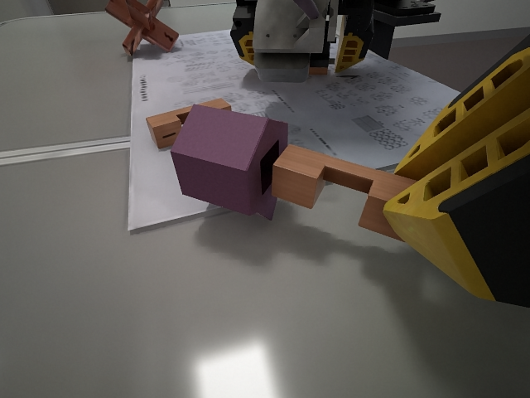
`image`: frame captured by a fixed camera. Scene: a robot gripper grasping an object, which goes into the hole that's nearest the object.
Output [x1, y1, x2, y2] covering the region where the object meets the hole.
[210, 60, 400, 250]
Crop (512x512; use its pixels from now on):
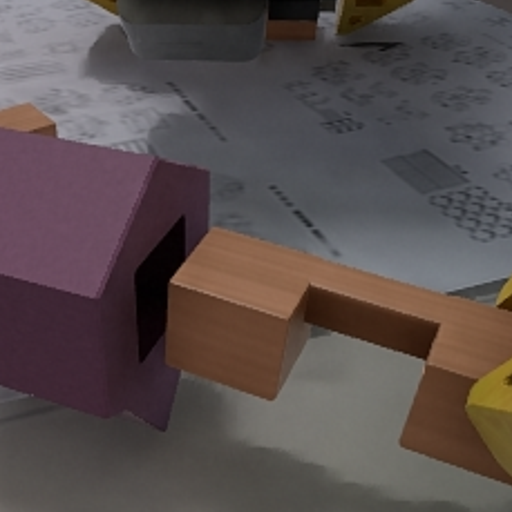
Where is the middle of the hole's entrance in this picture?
(162, 289)
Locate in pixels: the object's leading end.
(187, 294)
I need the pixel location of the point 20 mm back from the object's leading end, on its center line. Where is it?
(296, 329)
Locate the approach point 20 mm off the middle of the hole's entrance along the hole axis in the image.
(270, 316)
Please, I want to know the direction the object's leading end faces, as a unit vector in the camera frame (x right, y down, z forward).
[-0.90, -0.32, 0.31]
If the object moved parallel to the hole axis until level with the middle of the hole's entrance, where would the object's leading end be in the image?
(163, 288)
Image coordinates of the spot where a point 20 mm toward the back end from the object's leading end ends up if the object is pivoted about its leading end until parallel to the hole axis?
(297, 322)
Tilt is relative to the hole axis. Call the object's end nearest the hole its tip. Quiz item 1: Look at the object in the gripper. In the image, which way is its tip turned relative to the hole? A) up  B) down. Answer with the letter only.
A
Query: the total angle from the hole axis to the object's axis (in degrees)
4
